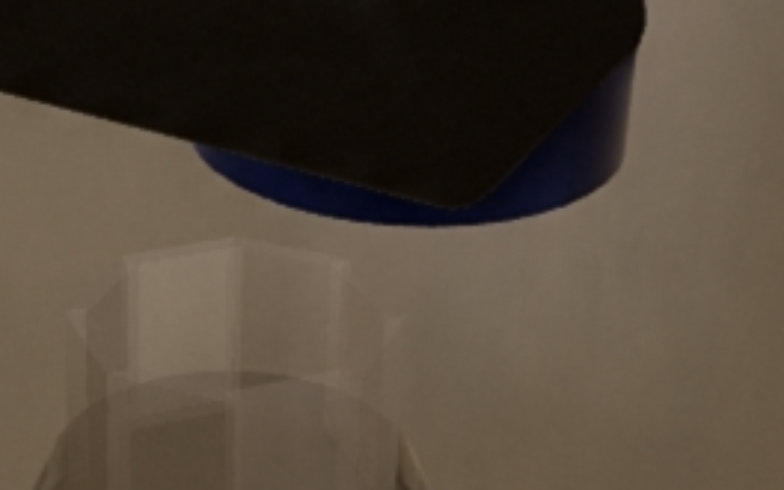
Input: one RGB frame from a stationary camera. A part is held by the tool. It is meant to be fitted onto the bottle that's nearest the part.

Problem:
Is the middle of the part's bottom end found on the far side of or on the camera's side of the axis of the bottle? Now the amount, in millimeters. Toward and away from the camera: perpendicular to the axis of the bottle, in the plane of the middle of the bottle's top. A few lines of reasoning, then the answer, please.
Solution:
Lower end at (405,128), bottle at (235,314)
Gap along the axis ≈ 12.0 mm
Pushed straight on, it lands at (395,301)
Its miss has a component of 18.5 px away from the camera
Scale that way ≈ 7.71 px/mm
Offset = 18.5 / 7.71 = 2.4 mm
So: 2.4 mm to the far side
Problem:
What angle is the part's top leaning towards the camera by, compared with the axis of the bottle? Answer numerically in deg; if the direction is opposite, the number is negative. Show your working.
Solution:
If it were straight, the part would be seen about 66° from end-on
It's seen about 66° from end-on
Its top leans 66 - 66 = 0°
So: 0
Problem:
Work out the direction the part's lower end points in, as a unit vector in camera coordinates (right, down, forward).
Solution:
[-0.01, 0.90, 0.44]
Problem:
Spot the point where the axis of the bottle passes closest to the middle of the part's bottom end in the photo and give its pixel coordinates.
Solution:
(237,138)
